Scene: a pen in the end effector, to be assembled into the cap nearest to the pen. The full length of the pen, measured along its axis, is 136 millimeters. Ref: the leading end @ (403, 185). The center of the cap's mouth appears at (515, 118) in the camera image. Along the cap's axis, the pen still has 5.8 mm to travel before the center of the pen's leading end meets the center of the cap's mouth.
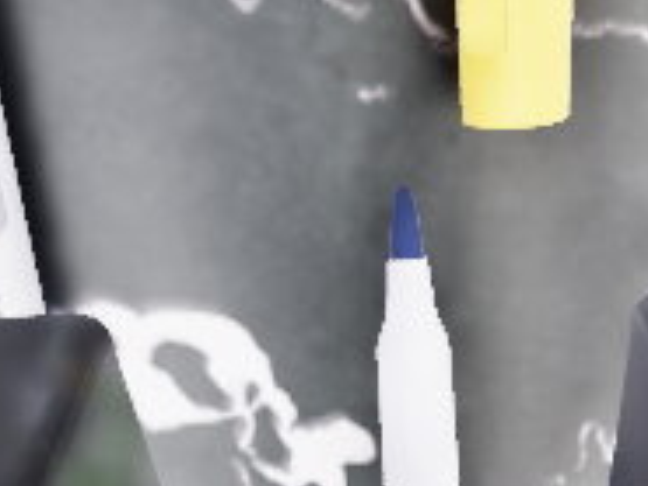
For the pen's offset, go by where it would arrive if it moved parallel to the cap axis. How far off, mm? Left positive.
11.9 mm

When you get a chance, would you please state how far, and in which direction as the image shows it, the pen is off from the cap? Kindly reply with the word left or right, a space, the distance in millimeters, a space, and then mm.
left 11.9 mm

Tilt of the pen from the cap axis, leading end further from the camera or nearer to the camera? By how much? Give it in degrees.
Further, 13.4°

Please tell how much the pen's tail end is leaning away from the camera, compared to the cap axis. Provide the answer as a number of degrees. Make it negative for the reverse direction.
-13.4

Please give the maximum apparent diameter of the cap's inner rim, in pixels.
91 px

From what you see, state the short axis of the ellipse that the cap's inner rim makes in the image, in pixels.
17 px

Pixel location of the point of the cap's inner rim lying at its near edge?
(517, 127)

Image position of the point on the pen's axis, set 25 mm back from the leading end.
(417, 420)

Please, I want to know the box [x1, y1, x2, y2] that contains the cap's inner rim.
[470, 110, 561, 127]

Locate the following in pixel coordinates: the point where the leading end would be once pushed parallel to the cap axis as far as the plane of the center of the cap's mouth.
(399, 128)

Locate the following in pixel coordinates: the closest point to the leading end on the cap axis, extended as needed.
(515, 176)

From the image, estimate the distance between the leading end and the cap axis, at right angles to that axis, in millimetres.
11.9 mm
